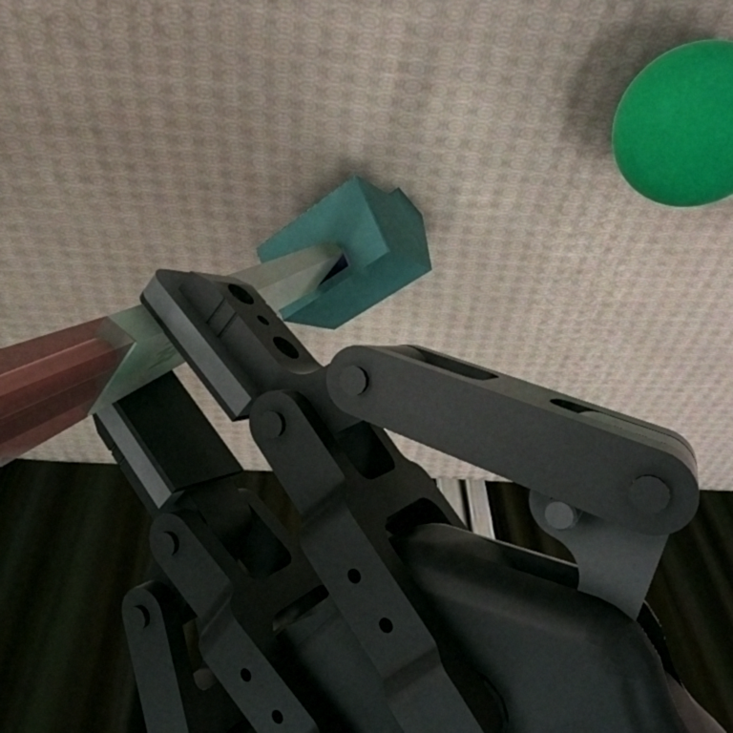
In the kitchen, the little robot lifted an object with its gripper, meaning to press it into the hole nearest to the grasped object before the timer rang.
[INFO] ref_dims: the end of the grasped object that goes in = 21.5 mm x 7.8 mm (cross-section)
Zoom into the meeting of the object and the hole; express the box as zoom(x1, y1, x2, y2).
zoom(170, 150, 360, 340)
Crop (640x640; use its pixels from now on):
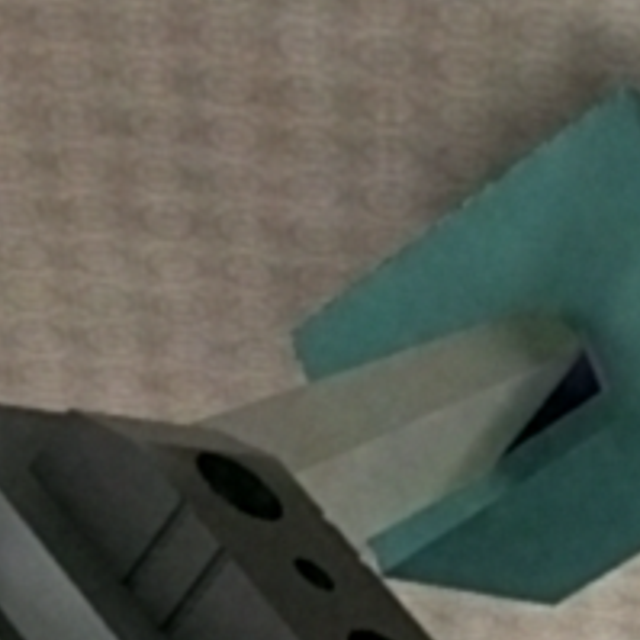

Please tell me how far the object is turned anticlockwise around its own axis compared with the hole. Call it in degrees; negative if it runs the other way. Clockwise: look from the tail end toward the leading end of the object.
19

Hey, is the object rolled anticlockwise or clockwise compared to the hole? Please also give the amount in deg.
19° anticlockwise

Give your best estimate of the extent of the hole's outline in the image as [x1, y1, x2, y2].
[450, 334, 603, 477]

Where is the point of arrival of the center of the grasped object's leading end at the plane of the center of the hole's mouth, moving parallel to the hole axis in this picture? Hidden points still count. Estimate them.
(526,393)

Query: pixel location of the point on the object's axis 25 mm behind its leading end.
(454,416)

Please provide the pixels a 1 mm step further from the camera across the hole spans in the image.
6.4

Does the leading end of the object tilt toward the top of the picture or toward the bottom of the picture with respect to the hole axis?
up

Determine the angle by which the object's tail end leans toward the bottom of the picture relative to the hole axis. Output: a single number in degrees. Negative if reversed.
12

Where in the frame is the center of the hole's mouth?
(524,407)

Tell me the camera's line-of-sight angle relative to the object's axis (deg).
18

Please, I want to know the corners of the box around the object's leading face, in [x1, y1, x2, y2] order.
[443, 304, 588, 471]

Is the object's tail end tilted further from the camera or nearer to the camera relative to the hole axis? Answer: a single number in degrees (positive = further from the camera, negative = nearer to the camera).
-22

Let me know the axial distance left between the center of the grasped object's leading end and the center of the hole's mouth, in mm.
2.7

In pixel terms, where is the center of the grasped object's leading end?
(514,389)
